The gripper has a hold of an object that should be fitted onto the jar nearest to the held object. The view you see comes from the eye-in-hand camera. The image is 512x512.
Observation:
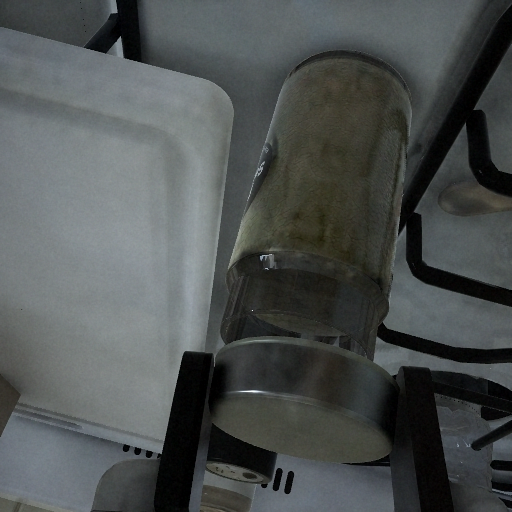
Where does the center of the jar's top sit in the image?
(294,349)

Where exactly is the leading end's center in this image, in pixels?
(305,378)

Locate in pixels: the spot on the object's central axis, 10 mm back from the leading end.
(298,417)

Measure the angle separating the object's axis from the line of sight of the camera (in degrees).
68 degrees

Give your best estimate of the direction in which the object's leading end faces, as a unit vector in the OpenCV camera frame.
[0.21, -0.82, 0.53]

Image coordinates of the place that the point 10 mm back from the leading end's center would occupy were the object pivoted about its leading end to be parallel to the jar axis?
(298,417)

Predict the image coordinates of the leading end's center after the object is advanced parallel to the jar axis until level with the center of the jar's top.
(309,357)

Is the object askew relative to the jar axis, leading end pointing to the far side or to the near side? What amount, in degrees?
far side, 1 degree

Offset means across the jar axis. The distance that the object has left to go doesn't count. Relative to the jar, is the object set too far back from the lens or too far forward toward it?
Too far back from the lens, 2.9 mm.

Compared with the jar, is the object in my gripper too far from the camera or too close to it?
It's too far from the camera.

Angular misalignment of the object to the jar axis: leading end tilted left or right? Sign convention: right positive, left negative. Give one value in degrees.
0

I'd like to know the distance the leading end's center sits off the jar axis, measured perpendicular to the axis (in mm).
5.0 mm
